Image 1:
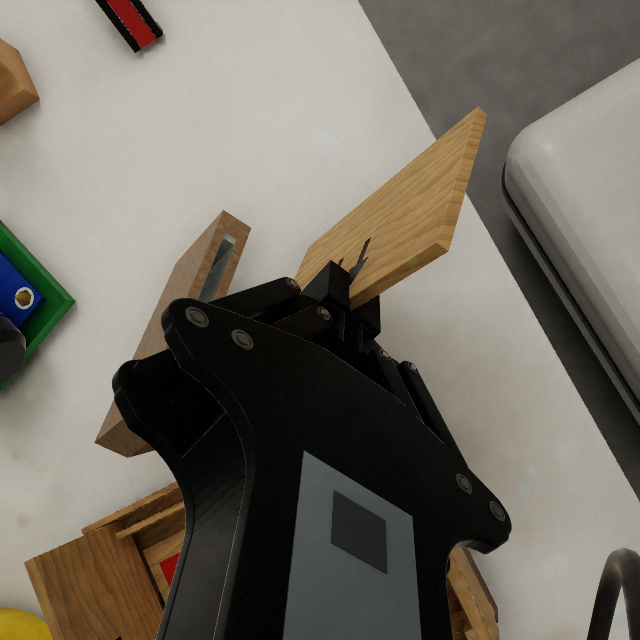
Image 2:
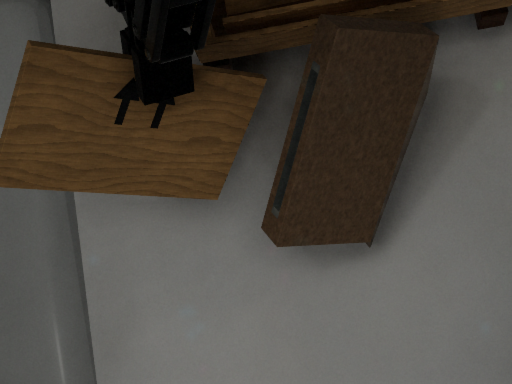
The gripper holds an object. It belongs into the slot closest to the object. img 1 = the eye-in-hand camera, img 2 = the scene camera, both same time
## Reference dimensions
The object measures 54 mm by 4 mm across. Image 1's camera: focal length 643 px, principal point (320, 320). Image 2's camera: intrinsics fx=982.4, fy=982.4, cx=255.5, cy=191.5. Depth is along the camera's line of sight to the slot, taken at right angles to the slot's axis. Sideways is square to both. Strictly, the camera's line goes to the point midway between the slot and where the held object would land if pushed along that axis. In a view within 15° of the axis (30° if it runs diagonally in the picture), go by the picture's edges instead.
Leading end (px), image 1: (289, 301)
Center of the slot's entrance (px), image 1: (206, 297)
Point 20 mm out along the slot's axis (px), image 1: (234, 270)
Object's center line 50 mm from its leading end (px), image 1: (371, 240)
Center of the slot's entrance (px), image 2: (294, 142)
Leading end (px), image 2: (239, 139)
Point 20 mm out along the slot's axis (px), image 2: (245, 141)
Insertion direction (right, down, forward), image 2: [0.87, -0.02, 0.49]
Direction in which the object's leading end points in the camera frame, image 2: [0.83, 0.05, 0.55]
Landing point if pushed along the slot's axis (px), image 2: (252, 139)
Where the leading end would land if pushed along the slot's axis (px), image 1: (280, 308)
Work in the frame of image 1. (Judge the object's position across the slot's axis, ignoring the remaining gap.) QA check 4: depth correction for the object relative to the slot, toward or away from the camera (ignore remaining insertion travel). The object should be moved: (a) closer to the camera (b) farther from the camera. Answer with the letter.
a
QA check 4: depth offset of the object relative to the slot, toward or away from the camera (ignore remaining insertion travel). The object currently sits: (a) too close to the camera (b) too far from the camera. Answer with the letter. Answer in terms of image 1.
b
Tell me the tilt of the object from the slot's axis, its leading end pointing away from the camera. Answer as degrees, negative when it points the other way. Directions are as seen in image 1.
6
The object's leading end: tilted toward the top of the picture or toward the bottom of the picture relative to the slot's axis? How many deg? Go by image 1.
Up, 1 degree
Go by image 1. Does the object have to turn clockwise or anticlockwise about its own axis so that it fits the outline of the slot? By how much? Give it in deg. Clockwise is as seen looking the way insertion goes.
Anticlockwise, 5 degrees
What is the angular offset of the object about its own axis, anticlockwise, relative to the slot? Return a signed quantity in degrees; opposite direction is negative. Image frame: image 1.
-5
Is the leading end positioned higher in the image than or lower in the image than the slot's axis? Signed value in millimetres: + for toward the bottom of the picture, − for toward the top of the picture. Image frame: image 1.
20.0
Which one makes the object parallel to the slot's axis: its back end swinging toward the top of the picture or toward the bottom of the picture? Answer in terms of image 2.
Down
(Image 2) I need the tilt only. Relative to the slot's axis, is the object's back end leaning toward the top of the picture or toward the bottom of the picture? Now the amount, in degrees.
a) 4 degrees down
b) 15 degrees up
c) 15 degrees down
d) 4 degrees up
d
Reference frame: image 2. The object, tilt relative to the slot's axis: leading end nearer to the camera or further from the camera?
Further
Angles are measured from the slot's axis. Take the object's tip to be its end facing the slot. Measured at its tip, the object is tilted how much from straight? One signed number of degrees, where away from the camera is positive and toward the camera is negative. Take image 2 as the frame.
+4°
